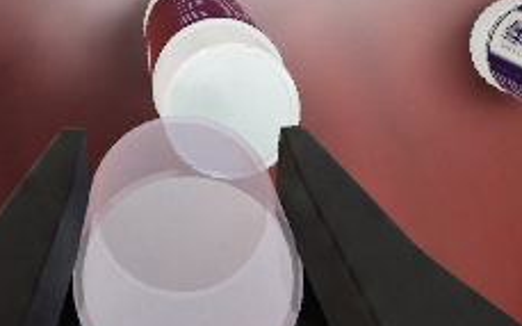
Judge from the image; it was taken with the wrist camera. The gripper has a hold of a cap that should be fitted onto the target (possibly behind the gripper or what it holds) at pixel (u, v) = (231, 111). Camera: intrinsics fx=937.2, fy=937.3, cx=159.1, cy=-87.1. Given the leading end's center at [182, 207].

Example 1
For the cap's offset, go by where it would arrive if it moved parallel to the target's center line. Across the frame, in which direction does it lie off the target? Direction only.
left
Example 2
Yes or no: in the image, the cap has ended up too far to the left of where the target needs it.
Yes
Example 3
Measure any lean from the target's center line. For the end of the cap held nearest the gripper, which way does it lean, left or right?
left
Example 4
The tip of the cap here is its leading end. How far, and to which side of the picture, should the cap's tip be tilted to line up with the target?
2° to the left
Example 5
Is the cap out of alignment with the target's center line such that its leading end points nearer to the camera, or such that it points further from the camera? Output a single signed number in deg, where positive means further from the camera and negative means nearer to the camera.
+1
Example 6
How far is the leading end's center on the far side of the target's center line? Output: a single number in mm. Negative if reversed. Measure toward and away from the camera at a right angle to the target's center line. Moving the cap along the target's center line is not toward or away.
+3.2
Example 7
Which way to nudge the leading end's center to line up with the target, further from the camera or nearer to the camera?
Nearer
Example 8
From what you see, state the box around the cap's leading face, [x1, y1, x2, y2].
[89, 115, 274, 298]
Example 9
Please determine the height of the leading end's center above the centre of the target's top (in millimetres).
26.0 mm
